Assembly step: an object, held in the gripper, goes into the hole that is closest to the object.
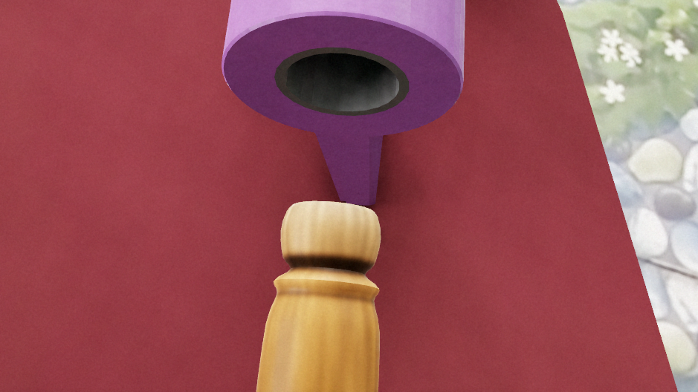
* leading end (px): (333, 207)
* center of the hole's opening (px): (341, 84)
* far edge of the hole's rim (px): (339, 111)
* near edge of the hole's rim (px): (344, 53)
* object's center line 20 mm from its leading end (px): (323, 316)
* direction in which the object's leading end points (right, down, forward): [0.08, -0.97, 0.23]
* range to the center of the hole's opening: 17.1 cm
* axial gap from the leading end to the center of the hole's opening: 29.9 mm
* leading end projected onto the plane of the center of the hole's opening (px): (345, 68)
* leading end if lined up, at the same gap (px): (329, 219)
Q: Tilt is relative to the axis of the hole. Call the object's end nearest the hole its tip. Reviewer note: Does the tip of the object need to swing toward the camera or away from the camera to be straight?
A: The tip needs to swing 10° away from the camera.
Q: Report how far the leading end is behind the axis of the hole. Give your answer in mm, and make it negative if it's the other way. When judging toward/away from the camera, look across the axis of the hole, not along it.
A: -6.2
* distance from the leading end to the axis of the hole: 6.2 mm
